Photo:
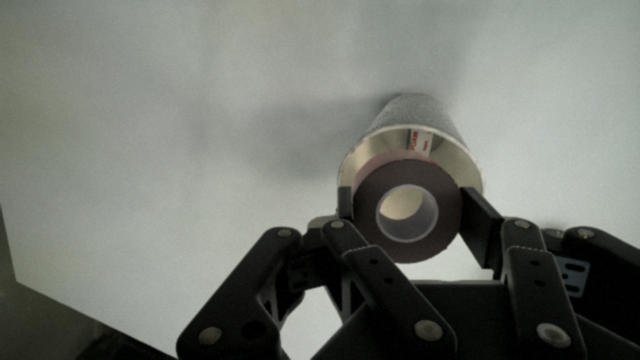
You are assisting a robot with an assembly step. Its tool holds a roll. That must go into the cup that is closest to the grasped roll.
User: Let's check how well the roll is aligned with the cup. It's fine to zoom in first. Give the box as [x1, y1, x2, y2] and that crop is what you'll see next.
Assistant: [240, 30, 530, 320]
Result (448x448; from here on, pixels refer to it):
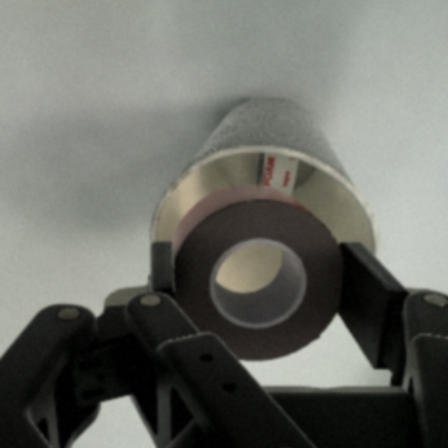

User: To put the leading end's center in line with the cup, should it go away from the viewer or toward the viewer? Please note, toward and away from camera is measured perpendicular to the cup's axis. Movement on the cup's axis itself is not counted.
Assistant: Away

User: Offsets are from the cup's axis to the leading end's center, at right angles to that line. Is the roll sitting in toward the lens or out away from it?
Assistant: in

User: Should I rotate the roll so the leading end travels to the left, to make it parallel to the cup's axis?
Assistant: No

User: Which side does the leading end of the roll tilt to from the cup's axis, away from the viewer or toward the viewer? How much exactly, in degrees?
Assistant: Away, 12°

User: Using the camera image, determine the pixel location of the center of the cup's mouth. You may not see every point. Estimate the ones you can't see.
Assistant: (258, 250)

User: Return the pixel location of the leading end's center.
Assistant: (245, 259)

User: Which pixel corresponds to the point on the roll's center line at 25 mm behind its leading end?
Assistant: (258, 284)

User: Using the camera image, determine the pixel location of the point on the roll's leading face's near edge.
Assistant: (250, 184)

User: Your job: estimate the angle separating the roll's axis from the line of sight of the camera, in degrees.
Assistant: 20°

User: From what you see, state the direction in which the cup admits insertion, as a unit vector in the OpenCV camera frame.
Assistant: [0.26, -0.44, 0.86]

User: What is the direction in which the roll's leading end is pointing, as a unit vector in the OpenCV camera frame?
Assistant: [0.06, -0.26, 0.96]

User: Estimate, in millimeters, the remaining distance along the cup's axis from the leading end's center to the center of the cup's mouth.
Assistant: 26.0 mm

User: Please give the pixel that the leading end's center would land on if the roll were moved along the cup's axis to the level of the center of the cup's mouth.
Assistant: (249, 226)

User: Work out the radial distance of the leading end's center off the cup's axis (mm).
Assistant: 11.1 mm
